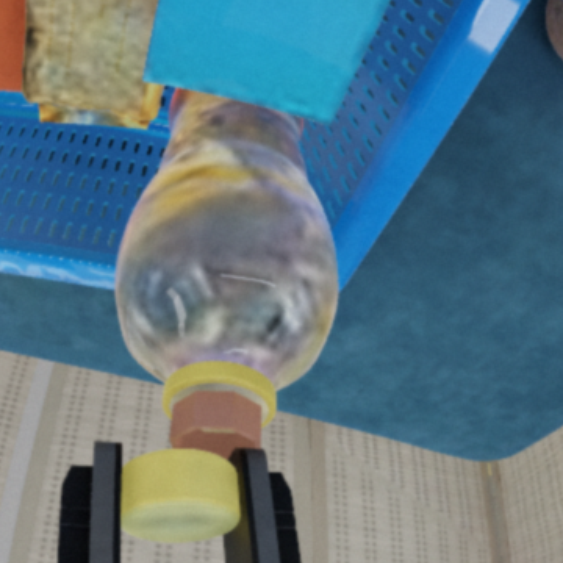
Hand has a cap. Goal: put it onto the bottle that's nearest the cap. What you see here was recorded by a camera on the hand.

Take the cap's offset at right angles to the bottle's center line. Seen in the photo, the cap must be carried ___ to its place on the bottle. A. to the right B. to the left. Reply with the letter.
A
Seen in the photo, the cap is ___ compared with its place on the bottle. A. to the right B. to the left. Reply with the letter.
B
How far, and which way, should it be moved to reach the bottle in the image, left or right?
9.1 mm right
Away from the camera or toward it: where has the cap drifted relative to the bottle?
Away from it
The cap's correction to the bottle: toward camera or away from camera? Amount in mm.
Toward camera, 1.9 mm.
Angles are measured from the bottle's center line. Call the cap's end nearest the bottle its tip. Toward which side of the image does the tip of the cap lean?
Left
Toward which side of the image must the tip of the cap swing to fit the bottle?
Right
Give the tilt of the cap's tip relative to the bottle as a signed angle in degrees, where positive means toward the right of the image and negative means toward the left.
-7°
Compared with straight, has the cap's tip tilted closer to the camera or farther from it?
Farther from the camera.
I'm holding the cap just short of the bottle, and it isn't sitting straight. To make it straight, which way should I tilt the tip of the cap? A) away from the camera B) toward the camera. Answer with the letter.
B
